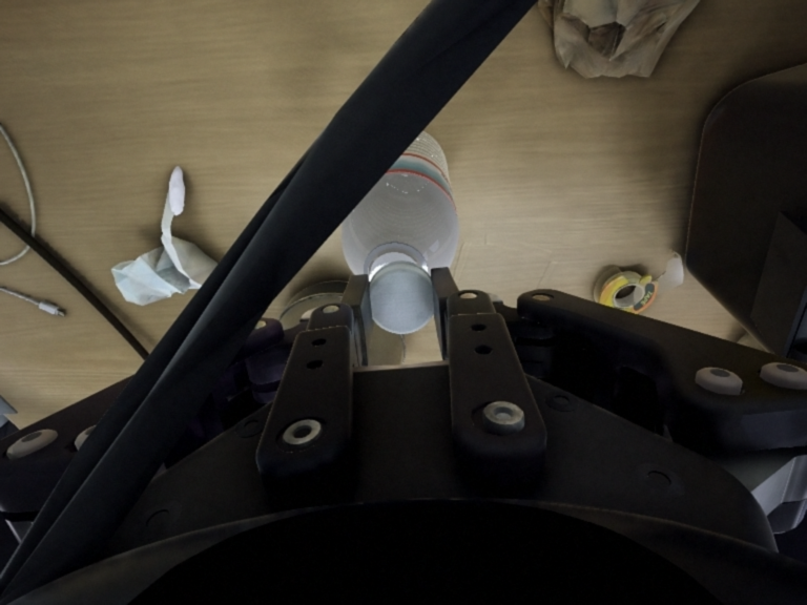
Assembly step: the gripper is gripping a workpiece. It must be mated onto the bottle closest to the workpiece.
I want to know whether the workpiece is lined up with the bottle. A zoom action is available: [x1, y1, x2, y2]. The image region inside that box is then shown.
[350, 220, 480, 350]
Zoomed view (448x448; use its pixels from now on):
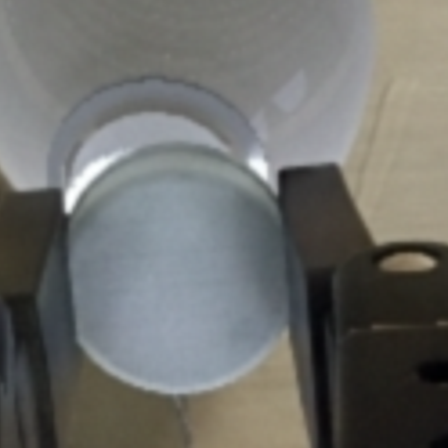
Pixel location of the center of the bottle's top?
(151, 226)
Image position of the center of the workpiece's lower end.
(177, 255)
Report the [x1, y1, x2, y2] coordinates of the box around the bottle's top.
[63, 147, 239, 298]
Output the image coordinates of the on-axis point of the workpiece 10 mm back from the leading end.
(178, 283)
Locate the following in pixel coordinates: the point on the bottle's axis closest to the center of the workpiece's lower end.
(148, 249)
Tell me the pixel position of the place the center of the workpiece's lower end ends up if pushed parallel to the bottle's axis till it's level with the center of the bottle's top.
(179, 231)
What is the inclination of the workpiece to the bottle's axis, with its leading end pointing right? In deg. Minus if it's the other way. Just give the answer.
-2
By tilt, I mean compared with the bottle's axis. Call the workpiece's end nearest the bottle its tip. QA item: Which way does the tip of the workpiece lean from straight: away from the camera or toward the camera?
The tip leans 15° away from the camera.
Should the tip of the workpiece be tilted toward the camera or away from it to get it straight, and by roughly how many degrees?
Toward the camera, 15°
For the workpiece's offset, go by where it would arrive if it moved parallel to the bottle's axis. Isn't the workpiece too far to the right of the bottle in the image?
Yes
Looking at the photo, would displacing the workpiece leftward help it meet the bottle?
Yes
